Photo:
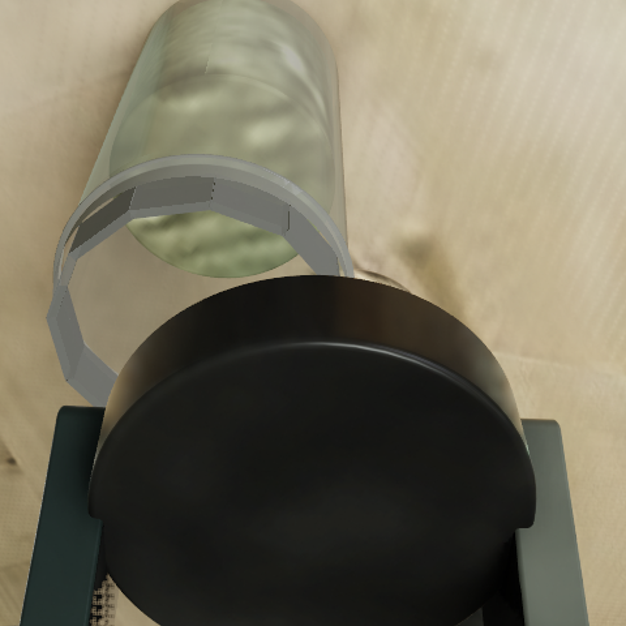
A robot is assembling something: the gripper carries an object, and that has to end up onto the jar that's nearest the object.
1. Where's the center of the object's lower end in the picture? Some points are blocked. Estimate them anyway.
(312, 448)
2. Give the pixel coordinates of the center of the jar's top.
(198, 334)
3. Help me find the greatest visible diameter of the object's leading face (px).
416 px
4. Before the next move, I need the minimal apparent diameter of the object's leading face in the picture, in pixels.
316 px
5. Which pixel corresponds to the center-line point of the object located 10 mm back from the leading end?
(313, 507)
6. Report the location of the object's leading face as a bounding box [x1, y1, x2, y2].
[103, 273, 517, 591]
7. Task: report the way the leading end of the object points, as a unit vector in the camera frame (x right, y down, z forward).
[-0.03, -0.53, 0.85]
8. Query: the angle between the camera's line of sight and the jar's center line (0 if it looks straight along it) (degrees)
35°
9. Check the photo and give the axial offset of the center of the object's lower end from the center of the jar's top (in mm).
31.5 mm
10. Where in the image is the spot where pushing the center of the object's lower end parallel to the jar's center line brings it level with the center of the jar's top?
(312, 308)
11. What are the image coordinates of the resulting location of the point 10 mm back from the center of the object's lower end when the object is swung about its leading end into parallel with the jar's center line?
(311, 505)
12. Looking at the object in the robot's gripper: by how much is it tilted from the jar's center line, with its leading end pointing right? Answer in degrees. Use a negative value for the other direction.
-1
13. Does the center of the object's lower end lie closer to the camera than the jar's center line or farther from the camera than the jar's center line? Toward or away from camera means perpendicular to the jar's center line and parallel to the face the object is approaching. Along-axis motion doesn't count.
Closer
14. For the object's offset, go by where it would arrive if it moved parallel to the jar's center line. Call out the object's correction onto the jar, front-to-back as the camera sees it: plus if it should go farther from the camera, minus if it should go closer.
+6.3 mm
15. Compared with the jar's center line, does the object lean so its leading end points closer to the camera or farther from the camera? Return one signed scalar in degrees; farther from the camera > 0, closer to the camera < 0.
-1
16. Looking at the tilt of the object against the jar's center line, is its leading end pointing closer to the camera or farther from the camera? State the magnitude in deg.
Closer, 1°
